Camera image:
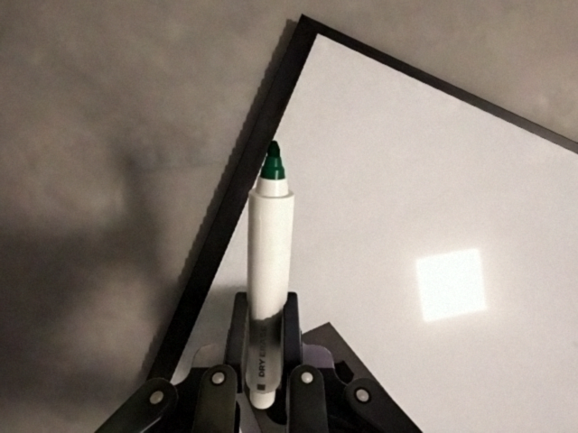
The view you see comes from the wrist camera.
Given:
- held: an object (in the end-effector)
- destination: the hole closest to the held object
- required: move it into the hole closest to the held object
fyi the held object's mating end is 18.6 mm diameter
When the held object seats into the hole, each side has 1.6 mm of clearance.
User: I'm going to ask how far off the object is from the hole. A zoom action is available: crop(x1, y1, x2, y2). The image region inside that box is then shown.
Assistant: crop(190, 253, 370, 433)
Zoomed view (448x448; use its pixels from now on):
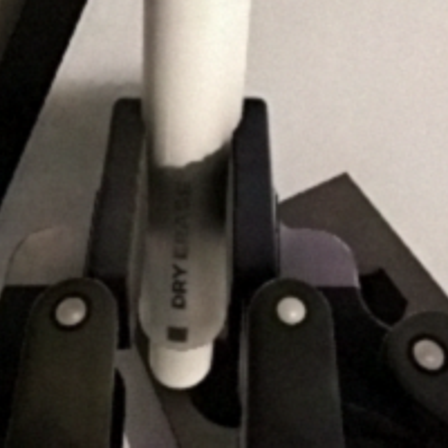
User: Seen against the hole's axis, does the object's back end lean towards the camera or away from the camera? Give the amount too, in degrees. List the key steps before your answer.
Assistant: If it were straight, the object would be seen about 28° from end-on
It's seen about 38° from end-on
Its back end leans 38 - 28 = 10° away from the camera, so its leading end points towards the camera
So: Away, 10 deg
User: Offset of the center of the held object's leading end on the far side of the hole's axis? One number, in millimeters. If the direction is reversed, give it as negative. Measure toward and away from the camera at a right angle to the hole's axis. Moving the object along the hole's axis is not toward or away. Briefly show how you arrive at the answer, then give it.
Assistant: Leading end at (180, 361), hole at (234, 372)
Gap along the axis ≈ 3.7 mm
Pushed straight in, it lands at (180, 371)
Its miss has a component of 1.4 px towards the camera
Scale that way ≈ 4.78 px/mm
Offset = 1.4 / 4.78 = 0.3 mm
So: -0.3
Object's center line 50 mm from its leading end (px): (189, 172)
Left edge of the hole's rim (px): (184, 370)
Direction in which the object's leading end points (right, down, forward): [-0.06, 0.94, 0.35]
